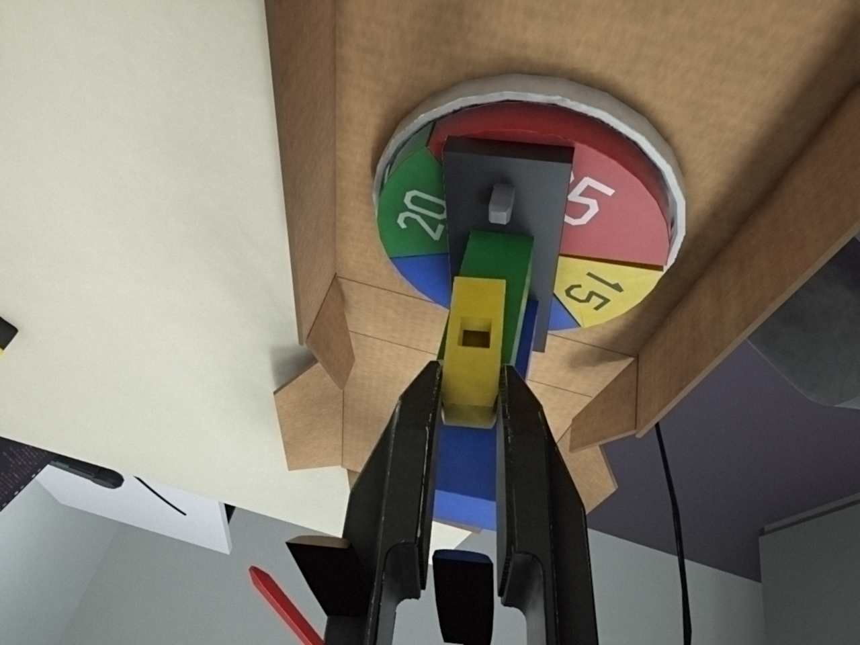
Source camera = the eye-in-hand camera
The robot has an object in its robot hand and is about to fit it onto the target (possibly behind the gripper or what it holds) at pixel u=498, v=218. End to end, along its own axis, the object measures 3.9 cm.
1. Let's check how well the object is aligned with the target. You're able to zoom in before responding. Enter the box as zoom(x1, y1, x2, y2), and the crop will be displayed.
zoom(380, 170, 640, 430)
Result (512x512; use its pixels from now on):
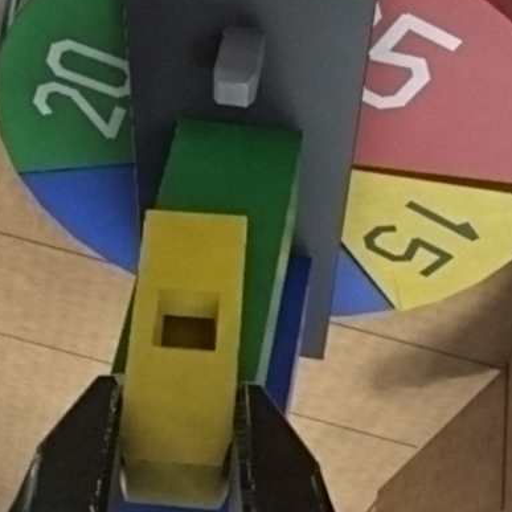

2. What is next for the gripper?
Tilt the object's rear end 6° left, pivoting on its leading end. Move the object 0.5 mm to the far side. Then slide it straight on.

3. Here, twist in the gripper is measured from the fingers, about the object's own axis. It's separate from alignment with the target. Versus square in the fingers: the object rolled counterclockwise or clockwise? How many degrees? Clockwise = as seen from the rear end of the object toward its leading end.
counterclockwise, 1°

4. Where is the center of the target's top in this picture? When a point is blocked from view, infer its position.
(232, 94)

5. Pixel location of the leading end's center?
(195, 243)

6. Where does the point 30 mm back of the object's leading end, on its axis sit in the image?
(178, 424)

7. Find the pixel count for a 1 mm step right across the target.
6.3

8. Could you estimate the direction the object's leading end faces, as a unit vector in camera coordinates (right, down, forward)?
[0.12, -0.81, 0.58]

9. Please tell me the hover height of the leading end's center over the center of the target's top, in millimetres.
30.8 mm

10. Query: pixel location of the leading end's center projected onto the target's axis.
(195, 245)

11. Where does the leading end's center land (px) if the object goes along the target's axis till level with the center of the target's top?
(231, 92)

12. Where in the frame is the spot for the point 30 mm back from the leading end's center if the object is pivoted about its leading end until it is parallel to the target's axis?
(152, 421)

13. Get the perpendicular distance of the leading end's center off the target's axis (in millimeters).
0.5 mm
